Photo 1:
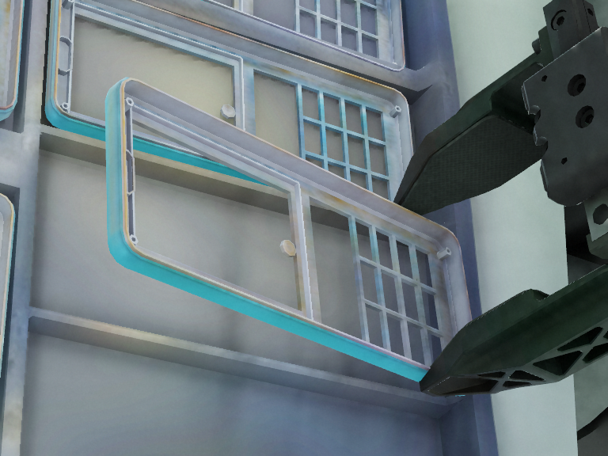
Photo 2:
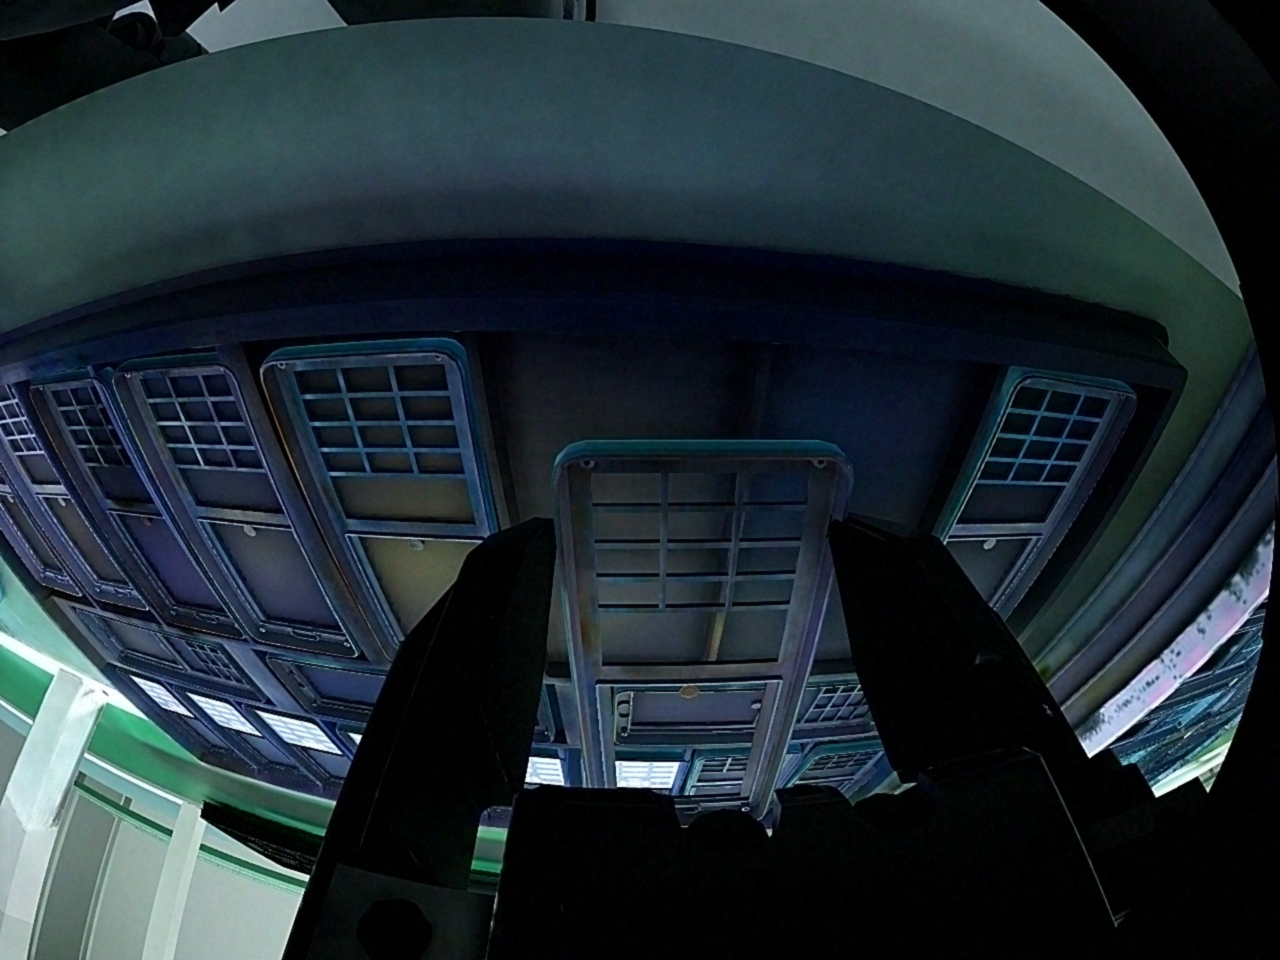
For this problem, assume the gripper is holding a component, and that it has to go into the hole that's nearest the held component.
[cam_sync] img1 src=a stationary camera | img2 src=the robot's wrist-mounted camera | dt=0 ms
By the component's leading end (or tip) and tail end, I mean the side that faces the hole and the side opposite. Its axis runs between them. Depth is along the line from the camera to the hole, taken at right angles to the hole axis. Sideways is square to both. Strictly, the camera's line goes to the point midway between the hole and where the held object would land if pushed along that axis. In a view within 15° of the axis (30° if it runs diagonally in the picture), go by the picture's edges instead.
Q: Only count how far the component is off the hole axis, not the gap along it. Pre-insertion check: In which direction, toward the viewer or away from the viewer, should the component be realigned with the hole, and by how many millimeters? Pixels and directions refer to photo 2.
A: Toward the viewer, 8.6 mm

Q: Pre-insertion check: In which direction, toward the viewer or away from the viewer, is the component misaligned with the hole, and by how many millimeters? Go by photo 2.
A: Away from the viewer, 8.6 mm

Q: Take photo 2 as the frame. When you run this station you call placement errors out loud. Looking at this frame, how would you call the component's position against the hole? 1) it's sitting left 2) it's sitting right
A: 2

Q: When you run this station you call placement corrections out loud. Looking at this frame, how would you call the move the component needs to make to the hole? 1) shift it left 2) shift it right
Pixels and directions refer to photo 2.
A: 1

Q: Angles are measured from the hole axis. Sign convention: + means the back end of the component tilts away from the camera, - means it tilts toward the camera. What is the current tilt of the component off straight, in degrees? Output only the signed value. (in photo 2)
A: -13

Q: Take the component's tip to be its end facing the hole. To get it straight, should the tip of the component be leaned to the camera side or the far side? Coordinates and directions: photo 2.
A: Lean it 13° to the camera side.

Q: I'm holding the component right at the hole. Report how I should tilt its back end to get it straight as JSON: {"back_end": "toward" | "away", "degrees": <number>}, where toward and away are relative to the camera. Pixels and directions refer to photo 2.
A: {"back_end": "away", "degrees": 13}
